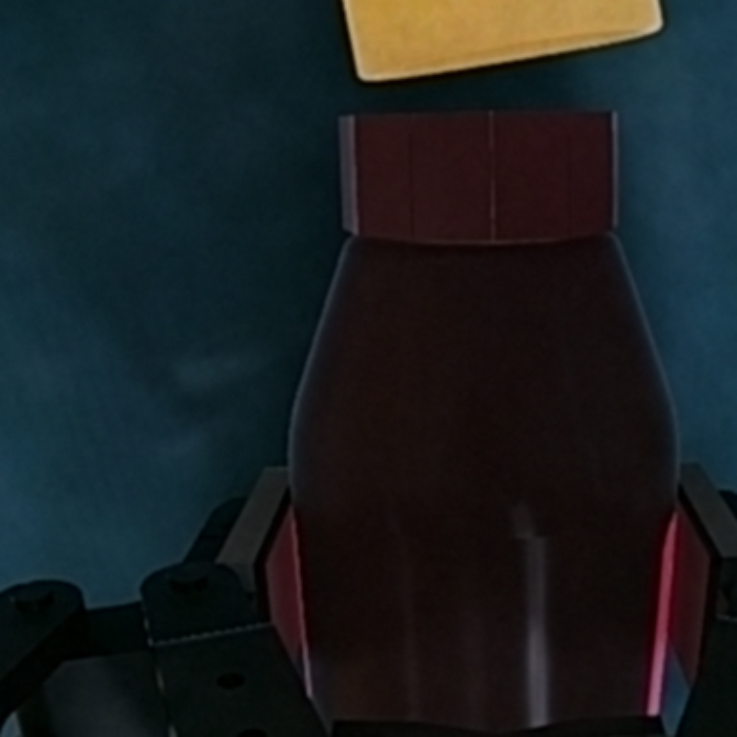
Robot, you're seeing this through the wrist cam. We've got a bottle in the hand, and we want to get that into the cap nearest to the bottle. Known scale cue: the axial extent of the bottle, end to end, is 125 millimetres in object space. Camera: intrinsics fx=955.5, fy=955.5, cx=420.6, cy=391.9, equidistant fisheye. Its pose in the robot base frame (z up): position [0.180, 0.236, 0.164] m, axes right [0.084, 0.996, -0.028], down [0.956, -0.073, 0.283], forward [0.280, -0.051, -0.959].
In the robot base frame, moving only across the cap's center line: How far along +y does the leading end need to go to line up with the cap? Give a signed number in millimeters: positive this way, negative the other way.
6

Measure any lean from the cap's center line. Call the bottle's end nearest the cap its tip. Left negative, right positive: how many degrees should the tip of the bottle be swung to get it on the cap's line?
-9°

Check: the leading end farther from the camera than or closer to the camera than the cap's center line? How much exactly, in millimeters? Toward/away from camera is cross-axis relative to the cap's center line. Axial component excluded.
Can't tell exactly from this view: probably between 17 mm closer and 2 mm farther. A closer look or another angle would help.

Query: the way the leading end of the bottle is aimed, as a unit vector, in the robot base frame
[-1.00, 0.06, 0.00]

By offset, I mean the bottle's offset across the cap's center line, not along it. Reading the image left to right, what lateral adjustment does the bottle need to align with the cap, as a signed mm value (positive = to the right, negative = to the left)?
+6 mm
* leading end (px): [479, 112]
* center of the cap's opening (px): [510, 53]
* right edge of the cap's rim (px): [646, 32]
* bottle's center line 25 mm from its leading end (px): [482, 295]
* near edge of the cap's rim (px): [512, 43]
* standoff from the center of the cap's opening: 8 mm
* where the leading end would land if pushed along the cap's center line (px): [468, 57]
